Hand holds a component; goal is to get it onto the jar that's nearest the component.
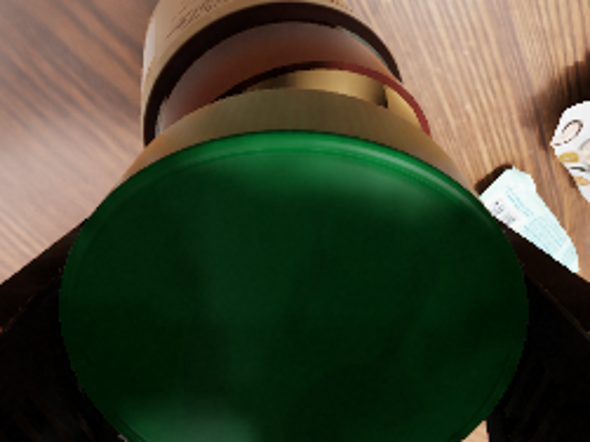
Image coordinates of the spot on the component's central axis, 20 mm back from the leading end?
[292, 351]
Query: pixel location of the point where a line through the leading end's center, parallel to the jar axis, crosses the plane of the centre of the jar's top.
[266, 198]
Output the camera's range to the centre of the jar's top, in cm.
11.2 cm
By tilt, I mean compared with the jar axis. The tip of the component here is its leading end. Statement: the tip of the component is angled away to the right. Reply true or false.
true
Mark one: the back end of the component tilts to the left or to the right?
left
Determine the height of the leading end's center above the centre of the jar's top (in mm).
23 mm
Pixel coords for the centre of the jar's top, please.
[305, 190]
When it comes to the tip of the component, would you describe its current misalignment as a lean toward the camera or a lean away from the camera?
Away
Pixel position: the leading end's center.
[294, 279]
